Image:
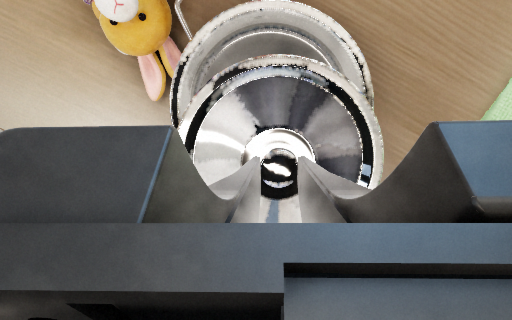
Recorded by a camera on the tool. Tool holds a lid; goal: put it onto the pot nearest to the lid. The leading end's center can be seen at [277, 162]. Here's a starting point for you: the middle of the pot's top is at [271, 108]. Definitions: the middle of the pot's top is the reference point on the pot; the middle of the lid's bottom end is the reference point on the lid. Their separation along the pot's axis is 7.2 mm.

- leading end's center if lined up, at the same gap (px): [272, 108]
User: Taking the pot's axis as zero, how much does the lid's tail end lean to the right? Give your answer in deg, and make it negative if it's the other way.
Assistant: 0
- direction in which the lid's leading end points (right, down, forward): [0.01, -0.24, 0.97]
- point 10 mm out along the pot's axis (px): [272, 109]
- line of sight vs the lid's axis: 15 deg
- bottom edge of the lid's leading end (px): [276, 243]
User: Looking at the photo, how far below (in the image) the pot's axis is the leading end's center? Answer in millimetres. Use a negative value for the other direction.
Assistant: +25.3
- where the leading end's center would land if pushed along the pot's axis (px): [276, 159]
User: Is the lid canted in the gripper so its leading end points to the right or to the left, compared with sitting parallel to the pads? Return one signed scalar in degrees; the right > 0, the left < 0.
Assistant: -2
